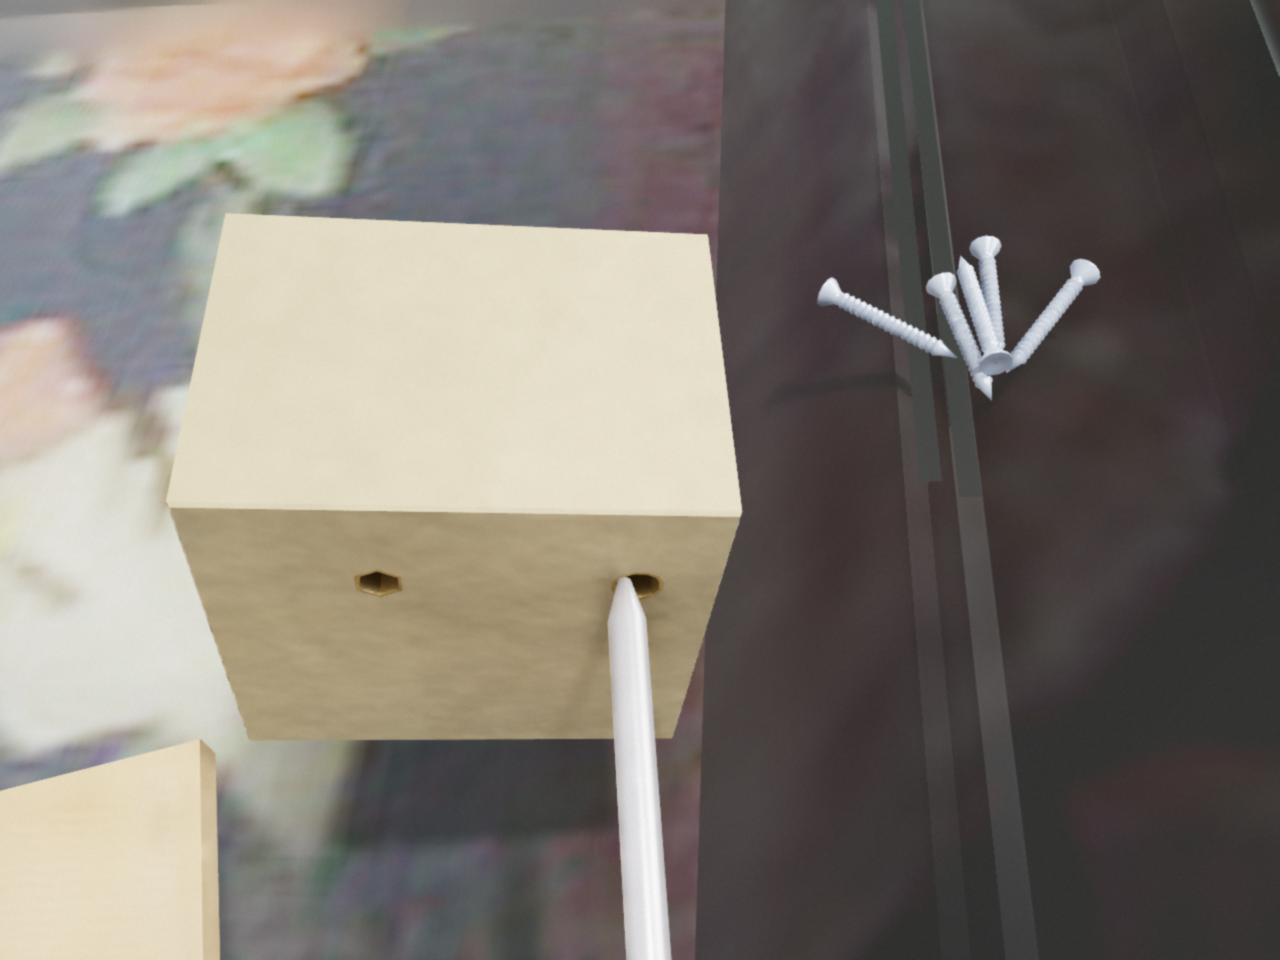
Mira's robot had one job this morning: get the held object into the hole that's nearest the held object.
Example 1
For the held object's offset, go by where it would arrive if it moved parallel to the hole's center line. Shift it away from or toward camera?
Away

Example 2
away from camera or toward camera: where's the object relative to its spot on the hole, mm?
toward camera, 3.2 mm

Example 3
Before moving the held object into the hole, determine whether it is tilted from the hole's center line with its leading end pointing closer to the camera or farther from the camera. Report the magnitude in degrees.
closer, 4°

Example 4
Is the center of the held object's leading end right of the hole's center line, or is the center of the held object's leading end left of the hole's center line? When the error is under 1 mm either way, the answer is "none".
left
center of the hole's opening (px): [637, 586]
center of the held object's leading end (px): [624, 580]
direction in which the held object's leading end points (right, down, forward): [-0.06, -0.85, 0.53]
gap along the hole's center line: 0.9 mm
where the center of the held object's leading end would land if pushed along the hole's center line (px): [623, 574]
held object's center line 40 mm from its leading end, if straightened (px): [640, 874]
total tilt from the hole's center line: 4°
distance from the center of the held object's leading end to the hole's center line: 3.7 mm
